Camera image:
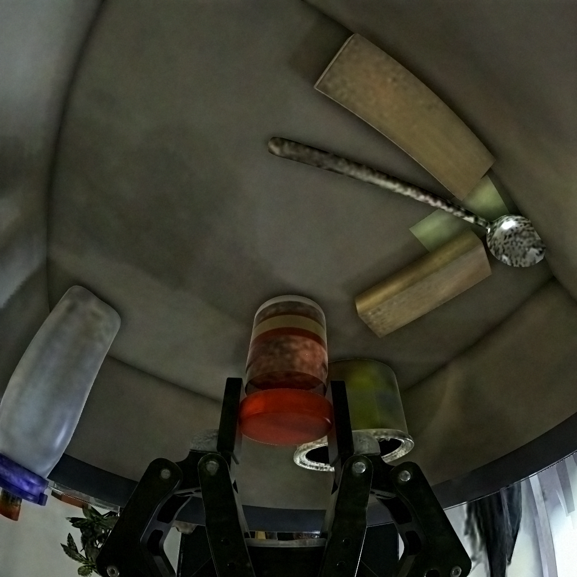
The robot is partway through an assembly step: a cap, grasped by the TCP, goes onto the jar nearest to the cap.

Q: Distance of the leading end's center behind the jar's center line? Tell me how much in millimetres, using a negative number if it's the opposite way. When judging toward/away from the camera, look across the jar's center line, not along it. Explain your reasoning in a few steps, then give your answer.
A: Leading end at [285, 410], jar at [285, 392]
Gap along the axis ≈ 10.2 mm
Pushed straight on, it lands at [285, 392]
Its miss has a component of 0.5 px toward the viewer
Scale that way ≈ 0.98 px/mm
Offset = 0.5 / 0.98 = 0.5 mm
=> -0.5
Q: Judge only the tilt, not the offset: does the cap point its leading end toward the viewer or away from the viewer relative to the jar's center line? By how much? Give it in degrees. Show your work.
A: If it were straight, the cap would be seen about 65° from end-on
It's seen about 64° from end-on
Its back end leans 65 - 64 = 1° toward the viewer, so its leading end points away from the viewer
=> 1° away
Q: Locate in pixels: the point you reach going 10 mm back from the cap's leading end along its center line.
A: [285, 430]
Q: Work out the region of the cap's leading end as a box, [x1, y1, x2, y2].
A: [239, 387, 332, 428]
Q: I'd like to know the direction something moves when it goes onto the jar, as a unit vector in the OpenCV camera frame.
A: [0.01, -0.65, 0.76]
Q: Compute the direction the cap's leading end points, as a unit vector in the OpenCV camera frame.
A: [0.01, -0.63, 0.77]
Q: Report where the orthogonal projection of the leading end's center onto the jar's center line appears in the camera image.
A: [285, 411]
